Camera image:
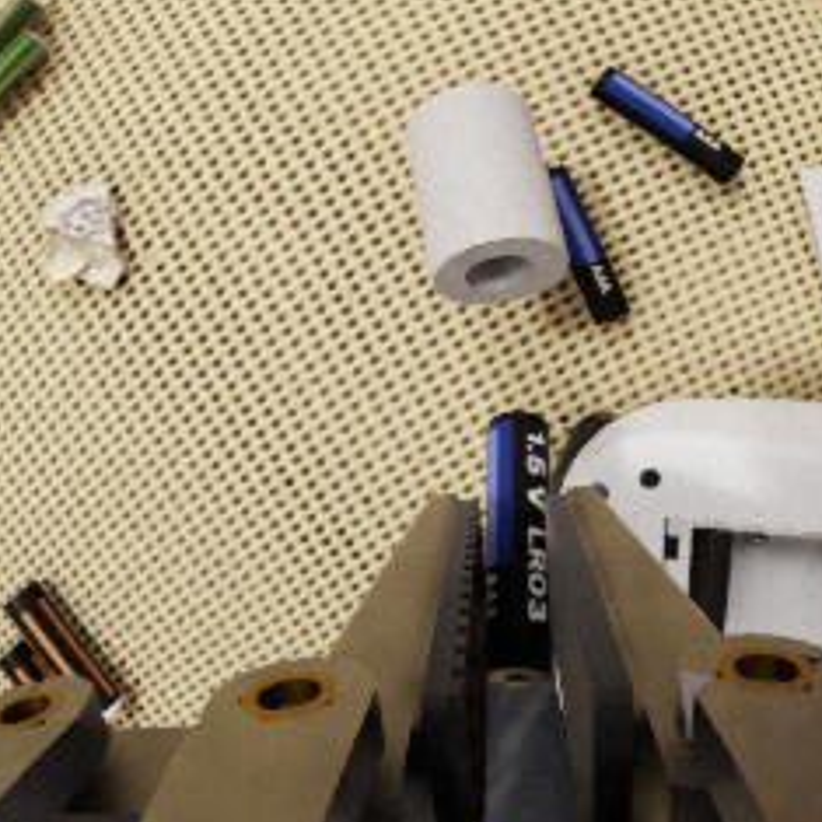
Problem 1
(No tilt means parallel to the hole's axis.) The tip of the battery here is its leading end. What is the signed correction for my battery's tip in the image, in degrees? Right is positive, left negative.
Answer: -9°

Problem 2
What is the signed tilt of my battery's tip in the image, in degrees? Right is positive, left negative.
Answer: 9°

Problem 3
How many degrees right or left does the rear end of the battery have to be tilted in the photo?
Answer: 9° right.

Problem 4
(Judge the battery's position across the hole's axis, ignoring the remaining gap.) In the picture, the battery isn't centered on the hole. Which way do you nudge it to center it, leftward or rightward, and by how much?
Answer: Rightward, 2.3 mm

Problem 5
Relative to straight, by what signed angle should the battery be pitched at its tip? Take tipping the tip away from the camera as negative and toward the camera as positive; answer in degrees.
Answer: +15°

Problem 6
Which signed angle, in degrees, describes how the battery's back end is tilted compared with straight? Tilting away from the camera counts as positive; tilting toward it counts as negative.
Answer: -15°

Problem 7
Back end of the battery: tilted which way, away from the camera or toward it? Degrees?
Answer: Toward the camera, 15°
